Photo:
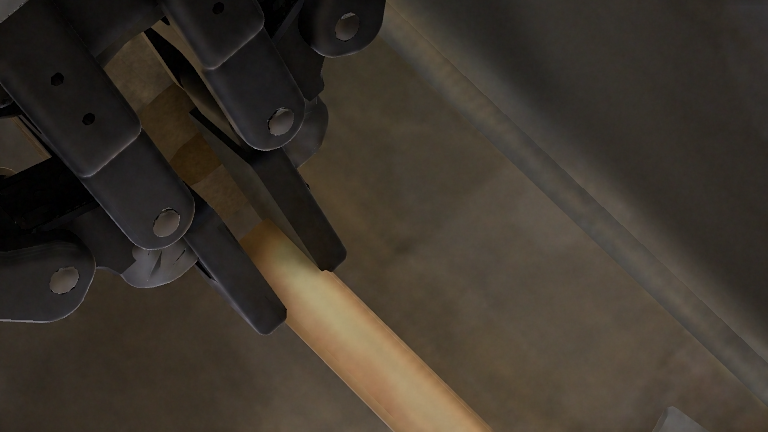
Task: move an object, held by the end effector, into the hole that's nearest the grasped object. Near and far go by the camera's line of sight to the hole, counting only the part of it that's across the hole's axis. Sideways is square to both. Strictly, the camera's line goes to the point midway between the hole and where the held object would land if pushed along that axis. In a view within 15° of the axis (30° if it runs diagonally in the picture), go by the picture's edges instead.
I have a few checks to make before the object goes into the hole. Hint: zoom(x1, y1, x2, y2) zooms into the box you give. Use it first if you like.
zoom(90, 50, 470, 430)
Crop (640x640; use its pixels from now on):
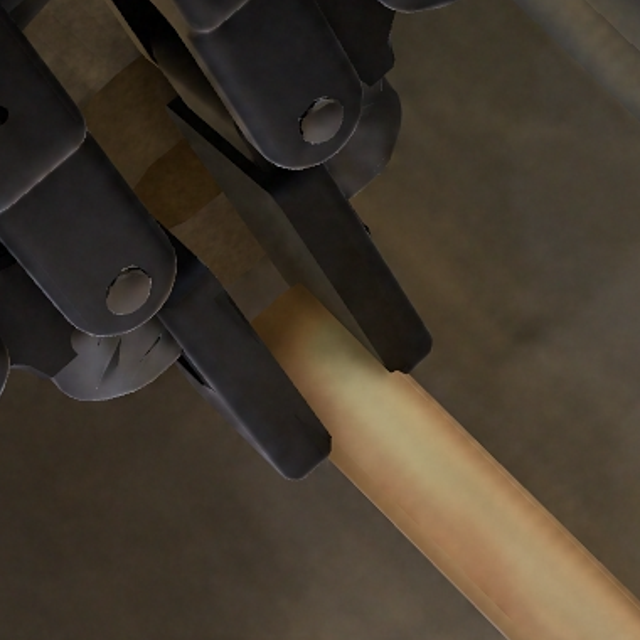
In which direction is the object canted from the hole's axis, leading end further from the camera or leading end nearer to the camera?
nearer
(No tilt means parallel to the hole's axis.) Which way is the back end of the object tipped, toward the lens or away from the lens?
Away from the lens
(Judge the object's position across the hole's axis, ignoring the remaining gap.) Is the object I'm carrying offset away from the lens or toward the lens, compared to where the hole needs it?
It's offset away from the lens.
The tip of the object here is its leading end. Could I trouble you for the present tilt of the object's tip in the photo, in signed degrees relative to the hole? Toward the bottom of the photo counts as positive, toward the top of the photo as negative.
-2°
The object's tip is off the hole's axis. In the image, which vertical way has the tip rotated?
Up
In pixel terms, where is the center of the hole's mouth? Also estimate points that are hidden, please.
(189, 177)
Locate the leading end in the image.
(272, 320)
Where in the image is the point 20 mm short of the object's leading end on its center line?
(389, 442)
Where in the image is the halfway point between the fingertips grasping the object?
(316, 370)
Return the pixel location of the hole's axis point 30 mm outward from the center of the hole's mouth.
(345, 327)
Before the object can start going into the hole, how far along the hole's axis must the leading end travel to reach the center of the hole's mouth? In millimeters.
17.8 mm
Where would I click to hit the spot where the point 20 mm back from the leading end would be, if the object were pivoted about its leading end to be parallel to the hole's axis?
(379, 425)
